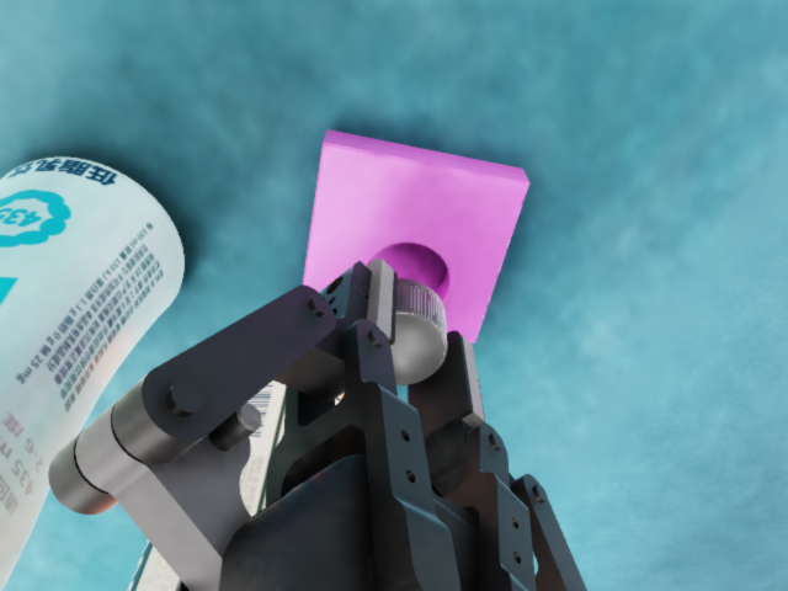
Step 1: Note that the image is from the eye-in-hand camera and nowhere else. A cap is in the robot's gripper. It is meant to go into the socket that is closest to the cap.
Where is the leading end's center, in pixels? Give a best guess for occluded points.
x=398, y=316
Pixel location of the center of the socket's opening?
x=406, y=281
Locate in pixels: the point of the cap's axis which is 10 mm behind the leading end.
x=398, y=335
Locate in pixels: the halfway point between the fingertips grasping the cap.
x=402, y=329
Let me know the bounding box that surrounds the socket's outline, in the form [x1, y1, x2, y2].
[363, 242, 449, 316]
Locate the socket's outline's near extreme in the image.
x=406, y=242
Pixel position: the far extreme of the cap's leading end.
x=399, y=352
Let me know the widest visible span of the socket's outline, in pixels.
86
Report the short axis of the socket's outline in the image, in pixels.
74
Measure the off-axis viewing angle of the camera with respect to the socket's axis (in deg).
31
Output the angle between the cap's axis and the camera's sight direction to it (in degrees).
37
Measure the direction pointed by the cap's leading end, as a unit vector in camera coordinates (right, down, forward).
[0.03, -0.57, 0.82]
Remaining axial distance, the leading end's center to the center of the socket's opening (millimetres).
26 mm
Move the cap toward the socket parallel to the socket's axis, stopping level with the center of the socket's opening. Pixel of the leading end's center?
x=398, y=275
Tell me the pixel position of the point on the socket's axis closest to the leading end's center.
x=407, y=322
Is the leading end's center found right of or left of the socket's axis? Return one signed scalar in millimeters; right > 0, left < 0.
-3
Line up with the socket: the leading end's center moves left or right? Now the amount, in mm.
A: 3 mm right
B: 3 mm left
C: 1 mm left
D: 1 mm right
A
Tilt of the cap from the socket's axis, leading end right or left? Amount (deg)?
2° right
